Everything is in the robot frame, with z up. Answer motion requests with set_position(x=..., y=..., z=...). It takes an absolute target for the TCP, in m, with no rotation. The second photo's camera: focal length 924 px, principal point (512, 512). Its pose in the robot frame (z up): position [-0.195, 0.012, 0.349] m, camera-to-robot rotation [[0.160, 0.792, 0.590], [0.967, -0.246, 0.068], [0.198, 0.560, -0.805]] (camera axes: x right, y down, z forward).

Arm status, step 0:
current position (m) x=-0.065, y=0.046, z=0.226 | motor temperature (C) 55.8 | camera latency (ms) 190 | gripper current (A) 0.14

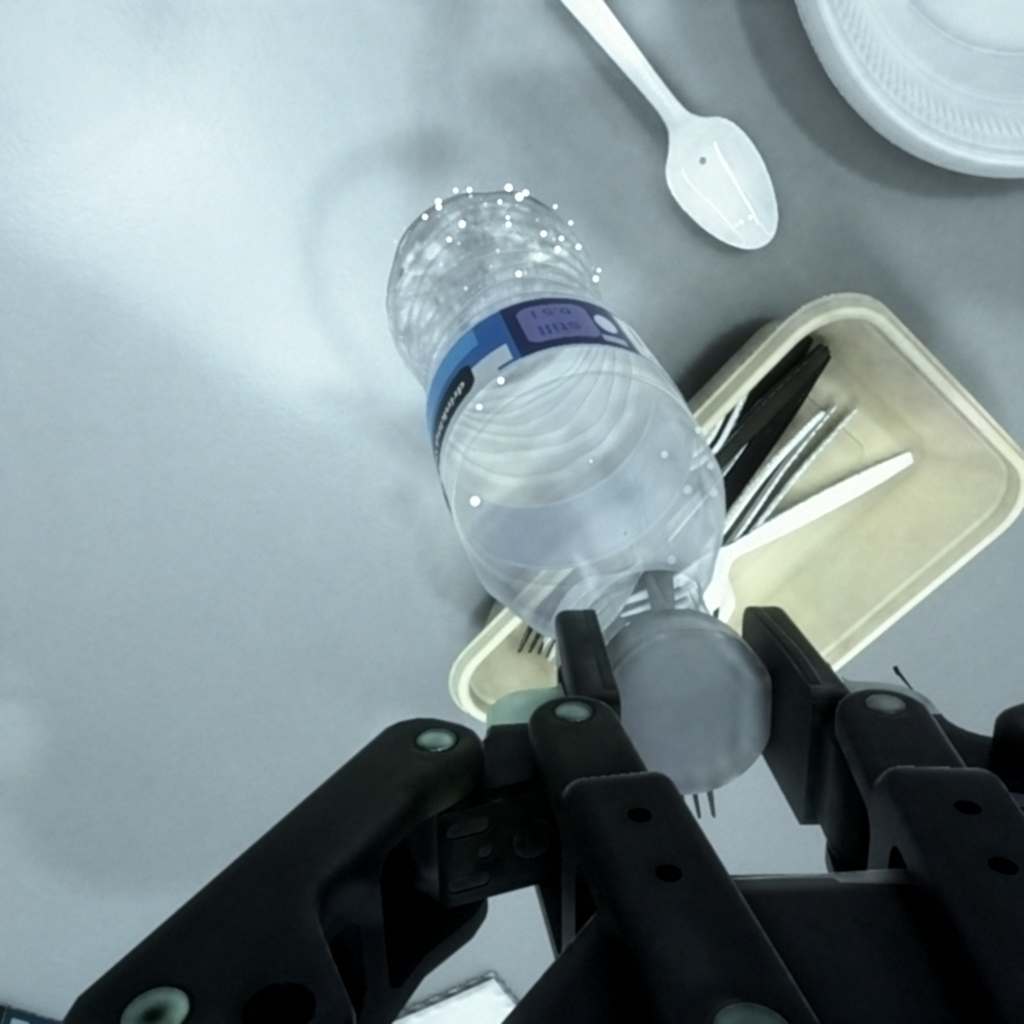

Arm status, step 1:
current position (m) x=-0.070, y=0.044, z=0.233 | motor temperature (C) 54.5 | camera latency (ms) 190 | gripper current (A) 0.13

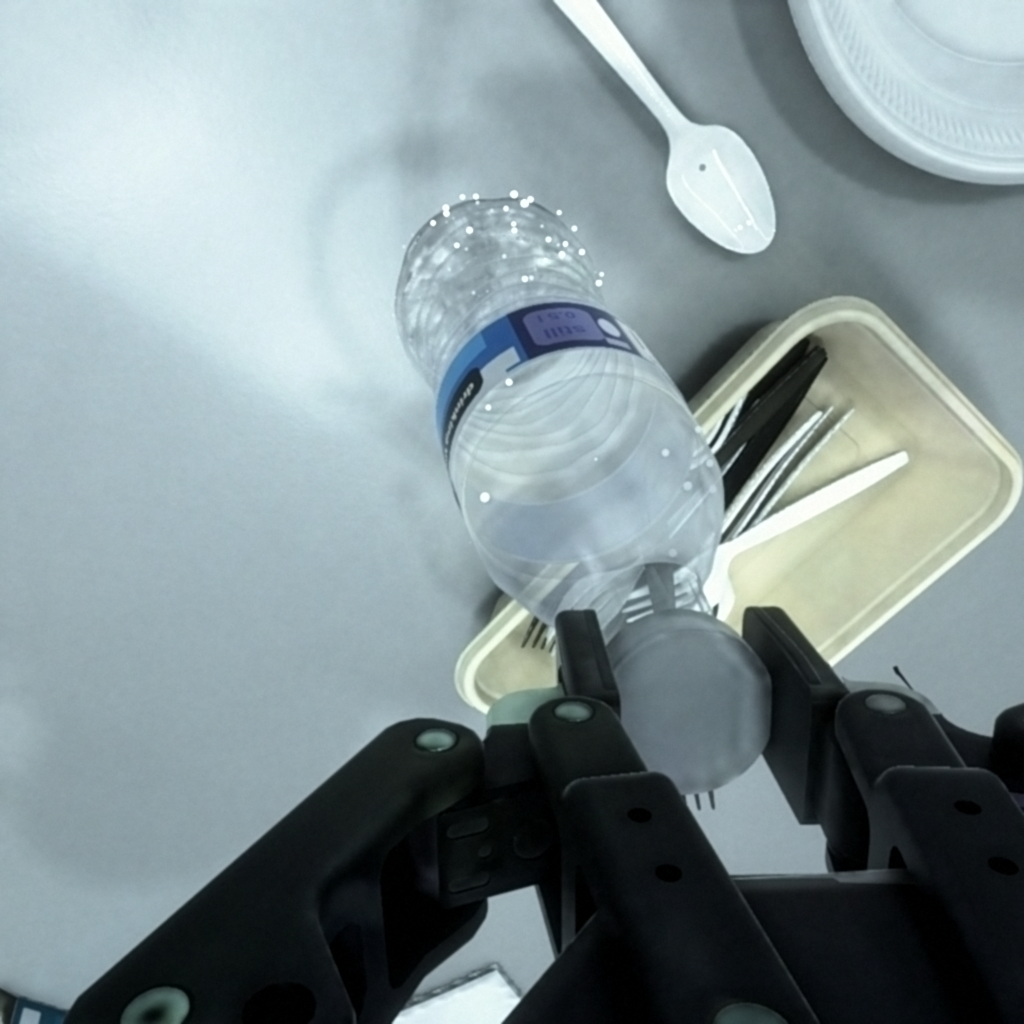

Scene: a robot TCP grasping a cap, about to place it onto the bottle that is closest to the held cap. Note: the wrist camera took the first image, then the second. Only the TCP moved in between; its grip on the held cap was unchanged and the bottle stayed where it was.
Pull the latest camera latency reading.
190 ms

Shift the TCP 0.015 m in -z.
set_position(x=-0.070, y=0.044, z=0.218)
